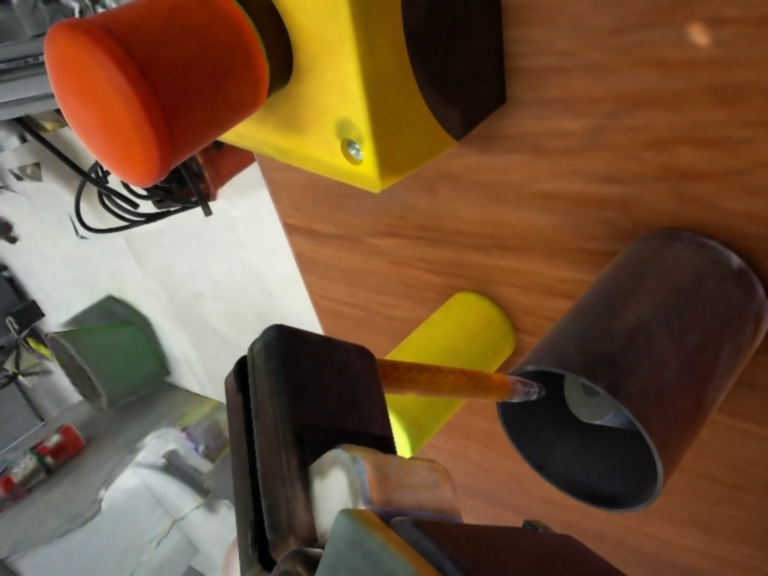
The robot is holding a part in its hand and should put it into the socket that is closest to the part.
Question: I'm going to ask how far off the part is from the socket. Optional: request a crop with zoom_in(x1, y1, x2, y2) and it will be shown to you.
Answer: zoom_in(430, 280, 680, 530)
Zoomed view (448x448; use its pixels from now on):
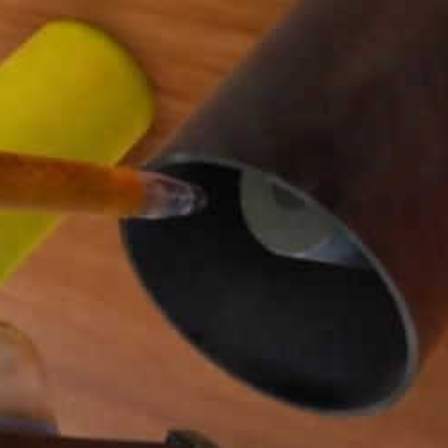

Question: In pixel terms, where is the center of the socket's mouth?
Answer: (291, 186)

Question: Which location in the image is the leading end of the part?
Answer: (196, 199)

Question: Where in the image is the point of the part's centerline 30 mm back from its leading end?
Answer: (20, 183)

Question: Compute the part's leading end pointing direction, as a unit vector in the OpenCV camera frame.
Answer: [0.77, 0.15, 0.62]

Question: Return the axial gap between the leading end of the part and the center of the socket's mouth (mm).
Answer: 22.2 mm

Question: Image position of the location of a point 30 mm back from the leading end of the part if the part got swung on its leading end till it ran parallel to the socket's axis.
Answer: (5, 164)

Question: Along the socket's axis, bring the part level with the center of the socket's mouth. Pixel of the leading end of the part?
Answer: (315, 221)

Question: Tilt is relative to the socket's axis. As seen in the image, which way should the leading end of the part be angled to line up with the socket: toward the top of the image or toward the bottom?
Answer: bottom

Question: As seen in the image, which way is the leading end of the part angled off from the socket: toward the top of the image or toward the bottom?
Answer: top

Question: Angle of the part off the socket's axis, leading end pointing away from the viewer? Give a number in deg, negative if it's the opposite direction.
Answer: 6

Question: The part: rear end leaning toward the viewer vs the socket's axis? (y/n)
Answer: yes

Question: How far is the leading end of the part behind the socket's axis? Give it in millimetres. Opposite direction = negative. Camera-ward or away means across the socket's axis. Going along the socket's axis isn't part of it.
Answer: -4.9
